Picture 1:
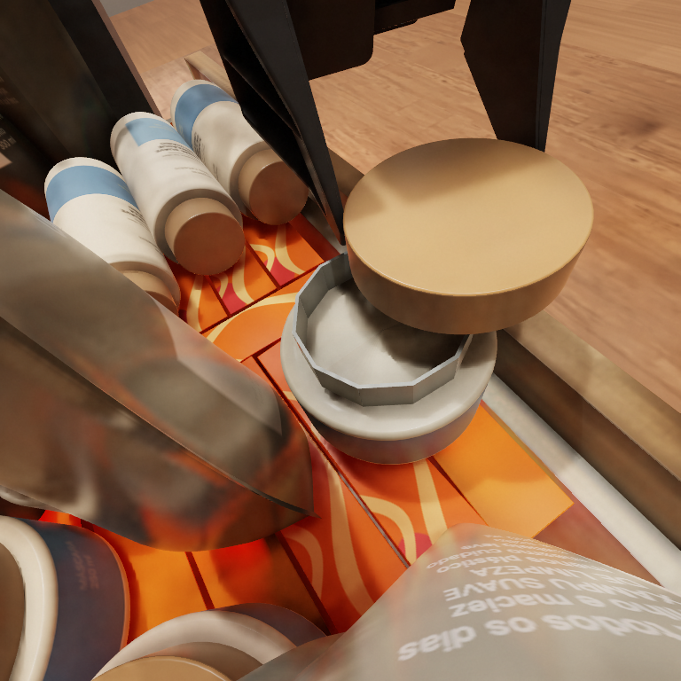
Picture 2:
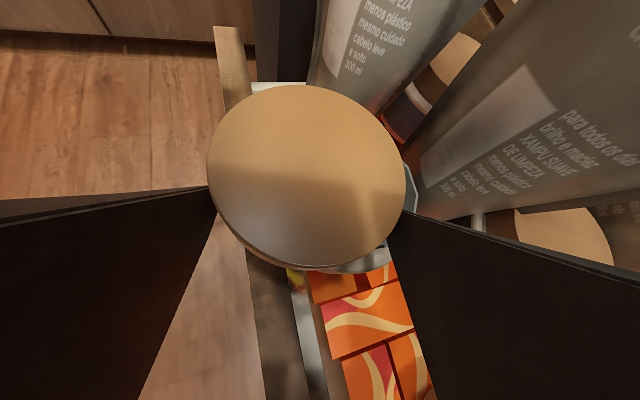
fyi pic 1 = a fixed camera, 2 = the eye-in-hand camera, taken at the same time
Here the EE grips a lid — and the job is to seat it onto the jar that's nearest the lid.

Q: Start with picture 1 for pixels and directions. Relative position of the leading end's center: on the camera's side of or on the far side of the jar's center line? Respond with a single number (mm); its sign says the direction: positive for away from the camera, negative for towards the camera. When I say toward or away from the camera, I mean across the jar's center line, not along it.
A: 18.5
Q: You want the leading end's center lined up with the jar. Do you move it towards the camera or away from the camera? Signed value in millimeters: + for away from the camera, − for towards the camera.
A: -18.5
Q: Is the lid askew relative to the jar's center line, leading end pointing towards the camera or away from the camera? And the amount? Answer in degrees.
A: 0°
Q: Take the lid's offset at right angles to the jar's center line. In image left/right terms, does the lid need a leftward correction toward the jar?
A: Yes
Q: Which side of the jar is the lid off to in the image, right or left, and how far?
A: Right, 26.1 mm
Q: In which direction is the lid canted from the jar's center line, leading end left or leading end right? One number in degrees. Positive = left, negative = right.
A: 0
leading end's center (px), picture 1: [453, 248]
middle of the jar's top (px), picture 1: [380, 305]
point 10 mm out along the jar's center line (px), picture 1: [378, 288]
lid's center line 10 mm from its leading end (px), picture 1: [456, 226]
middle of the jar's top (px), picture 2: [361, 186]
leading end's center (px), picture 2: [307, 183]
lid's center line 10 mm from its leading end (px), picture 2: [311, 173]
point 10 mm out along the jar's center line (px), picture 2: [369, 179]
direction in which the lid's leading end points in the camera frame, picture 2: [-0.23, 0.32, 0.92]
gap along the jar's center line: 10.7 mm
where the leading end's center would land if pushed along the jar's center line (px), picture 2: [304, 191]
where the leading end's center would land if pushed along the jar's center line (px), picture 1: [450, 268]
